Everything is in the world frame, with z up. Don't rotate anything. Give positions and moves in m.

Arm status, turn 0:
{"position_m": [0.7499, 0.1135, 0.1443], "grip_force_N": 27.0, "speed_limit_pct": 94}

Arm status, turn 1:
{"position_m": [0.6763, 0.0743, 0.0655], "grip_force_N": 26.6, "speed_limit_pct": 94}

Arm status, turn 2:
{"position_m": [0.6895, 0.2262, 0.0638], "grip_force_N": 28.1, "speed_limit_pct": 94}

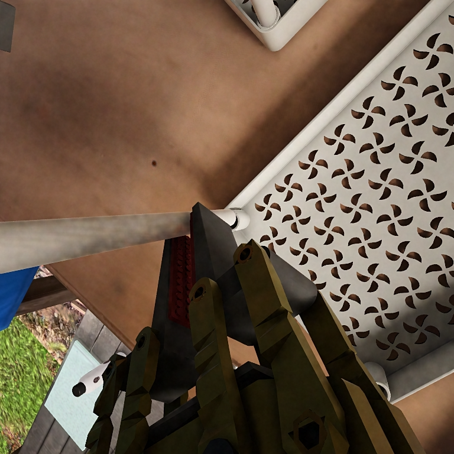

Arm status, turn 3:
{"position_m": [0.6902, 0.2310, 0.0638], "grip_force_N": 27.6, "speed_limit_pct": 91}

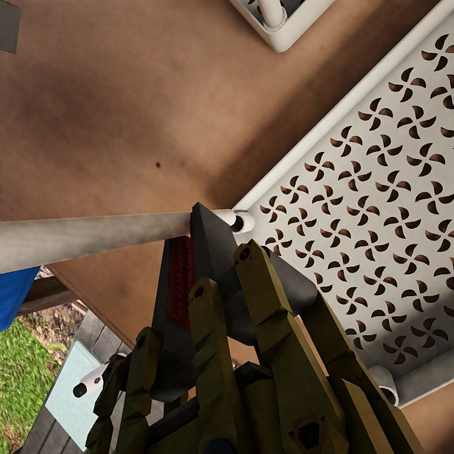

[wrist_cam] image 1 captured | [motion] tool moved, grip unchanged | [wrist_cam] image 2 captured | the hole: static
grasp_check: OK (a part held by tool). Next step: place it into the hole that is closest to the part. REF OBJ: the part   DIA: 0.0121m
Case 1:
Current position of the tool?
[0.6902, 0.2310, 0.0638]
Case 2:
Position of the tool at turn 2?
[0.6895, 0.2262, 0.0638]
